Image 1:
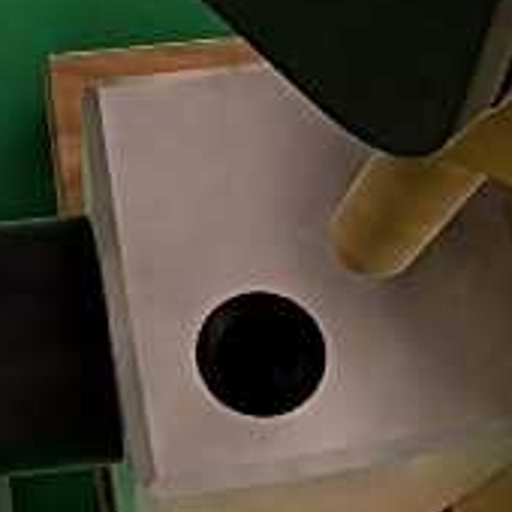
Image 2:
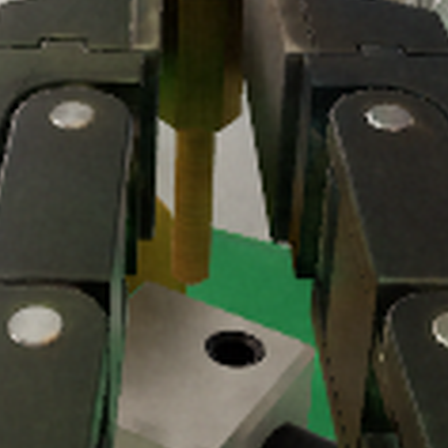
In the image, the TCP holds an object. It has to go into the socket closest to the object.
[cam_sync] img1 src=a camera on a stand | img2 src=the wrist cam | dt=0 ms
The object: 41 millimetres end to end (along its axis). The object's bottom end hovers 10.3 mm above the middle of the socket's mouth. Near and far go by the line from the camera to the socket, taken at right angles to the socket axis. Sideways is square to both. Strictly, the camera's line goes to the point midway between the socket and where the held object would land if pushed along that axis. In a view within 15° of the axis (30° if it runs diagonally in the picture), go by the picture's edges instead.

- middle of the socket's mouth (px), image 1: (261, 354)
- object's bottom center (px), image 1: (371, 239)
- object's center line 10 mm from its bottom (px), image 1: (418, 177)
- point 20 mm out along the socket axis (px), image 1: (303, 245)
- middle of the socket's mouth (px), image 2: (234, 348)
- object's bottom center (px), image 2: (190, 278)
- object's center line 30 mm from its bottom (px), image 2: (198, 63)
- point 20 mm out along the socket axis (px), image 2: (245, 217)
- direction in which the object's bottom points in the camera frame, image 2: [-0.02, 0.96, 0.26]
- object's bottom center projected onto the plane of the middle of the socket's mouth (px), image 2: (185, 344)
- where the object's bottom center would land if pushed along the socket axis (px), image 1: (342, 294)
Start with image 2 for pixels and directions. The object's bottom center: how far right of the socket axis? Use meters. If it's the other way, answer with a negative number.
-0.0065
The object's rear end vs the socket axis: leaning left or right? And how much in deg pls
left, 2 degrees
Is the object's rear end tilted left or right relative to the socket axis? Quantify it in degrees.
left, 2 degrees
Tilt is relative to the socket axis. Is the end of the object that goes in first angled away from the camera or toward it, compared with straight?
toward
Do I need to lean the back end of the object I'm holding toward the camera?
Yes.
